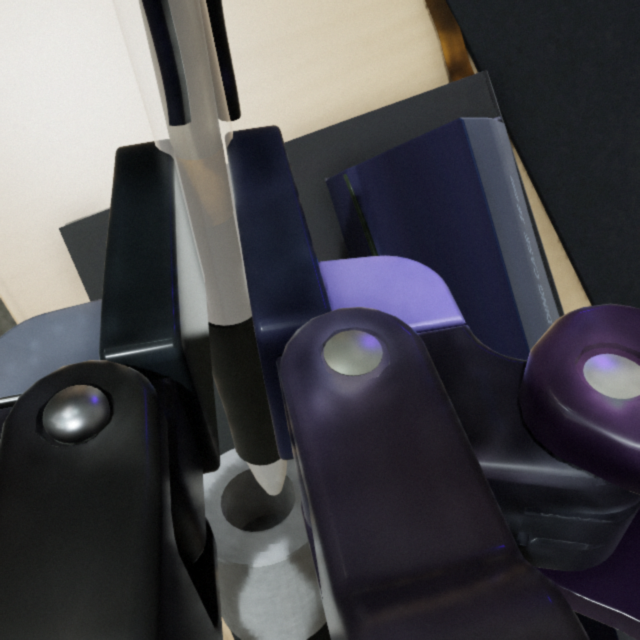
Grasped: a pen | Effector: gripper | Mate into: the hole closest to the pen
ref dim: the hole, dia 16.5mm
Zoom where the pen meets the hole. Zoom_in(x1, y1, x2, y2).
zoom_in(140, 310, 410, 580)
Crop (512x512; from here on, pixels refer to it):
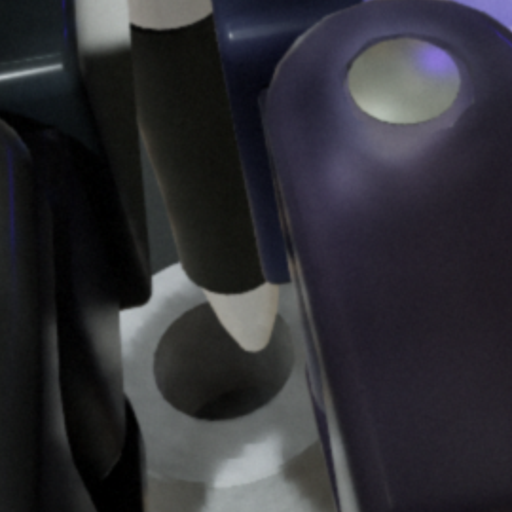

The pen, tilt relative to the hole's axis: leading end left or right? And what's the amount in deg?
0.8° right

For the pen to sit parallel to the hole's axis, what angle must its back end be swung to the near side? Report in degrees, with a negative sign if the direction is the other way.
-4.6
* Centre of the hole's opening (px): (224, 356)
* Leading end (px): (254, 337)
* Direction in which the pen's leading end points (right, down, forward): [0.07, 0.71, 0.70]
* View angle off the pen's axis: 31.4°
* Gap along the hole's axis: 3.1 mm
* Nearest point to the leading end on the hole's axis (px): (220, 340)
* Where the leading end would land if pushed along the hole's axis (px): (257, 353)
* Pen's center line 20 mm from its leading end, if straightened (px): (231, 223)
